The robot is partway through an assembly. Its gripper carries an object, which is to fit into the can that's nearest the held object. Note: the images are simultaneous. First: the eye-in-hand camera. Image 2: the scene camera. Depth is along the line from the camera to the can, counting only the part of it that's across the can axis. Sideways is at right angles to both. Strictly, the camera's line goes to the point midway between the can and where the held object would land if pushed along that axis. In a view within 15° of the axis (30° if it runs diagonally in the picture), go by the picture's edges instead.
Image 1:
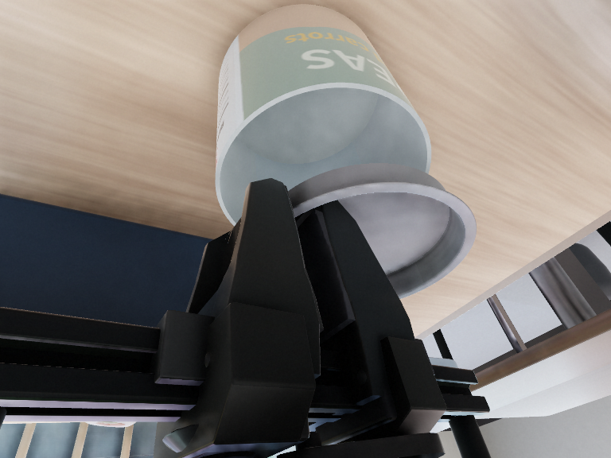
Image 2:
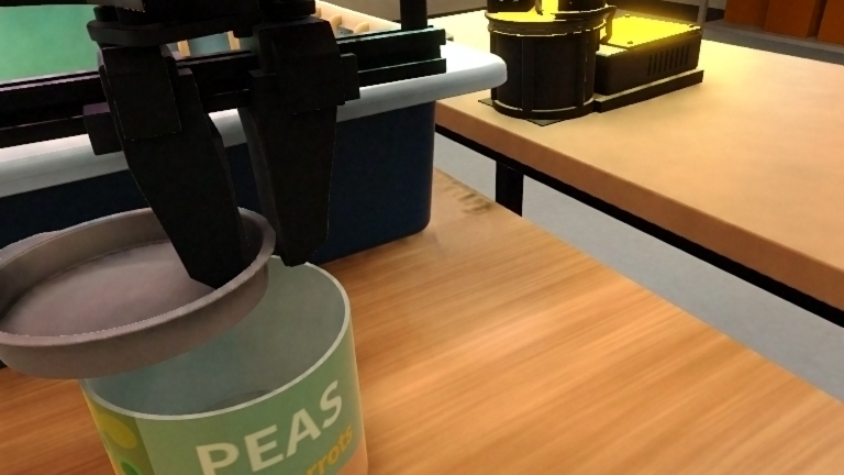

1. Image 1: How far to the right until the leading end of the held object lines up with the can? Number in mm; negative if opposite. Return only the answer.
-4
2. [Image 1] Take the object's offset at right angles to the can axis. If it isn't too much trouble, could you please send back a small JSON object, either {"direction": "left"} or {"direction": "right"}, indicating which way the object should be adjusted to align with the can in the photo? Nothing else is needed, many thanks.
{"direction": "left"}
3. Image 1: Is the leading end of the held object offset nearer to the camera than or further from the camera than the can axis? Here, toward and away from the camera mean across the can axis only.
Further
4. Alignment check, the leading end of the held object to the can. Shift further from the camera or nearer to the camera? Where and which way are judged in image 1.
Nearer
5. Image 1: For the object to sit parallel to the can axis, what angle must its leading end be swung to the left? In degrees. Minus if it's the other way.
3.2
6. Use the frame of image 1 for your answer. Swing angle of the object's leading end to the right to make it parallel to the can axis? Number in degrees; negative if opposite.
-3.2
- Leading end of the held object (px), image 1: (354, 234)
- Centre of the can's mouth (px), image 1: (325, 186)
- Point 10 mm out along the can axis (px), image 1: (332, 210)
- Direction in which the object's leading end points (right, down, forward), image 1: [-0.10, -0.79, 0.60]
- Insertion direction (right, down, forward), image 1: [-0.14, -0.75, 0.65]
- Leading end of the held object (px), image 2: (141, 299)
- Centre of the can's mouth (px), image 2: (218, 322)
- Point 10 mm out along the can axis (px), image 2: (210, 287)
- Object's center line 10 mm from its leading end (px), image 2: (129, 261)
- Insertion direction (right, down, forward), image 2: [0.04, 0.87, 0.49]
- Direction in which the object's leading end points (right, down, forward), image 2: [0.08, 0.90, 0.43]
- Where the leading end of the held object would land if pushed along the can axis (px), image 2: (149, 324)
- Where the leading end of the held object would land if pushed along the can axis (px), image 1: (348, 217)
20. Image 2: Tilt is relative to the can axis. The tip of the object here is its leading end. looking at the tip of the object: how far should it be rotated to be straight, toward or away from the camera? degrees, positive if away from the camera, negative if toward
+4.5°
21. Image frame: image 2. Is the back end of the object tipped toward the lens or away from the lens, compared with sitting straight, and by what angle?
Away from the lens, 4.5°
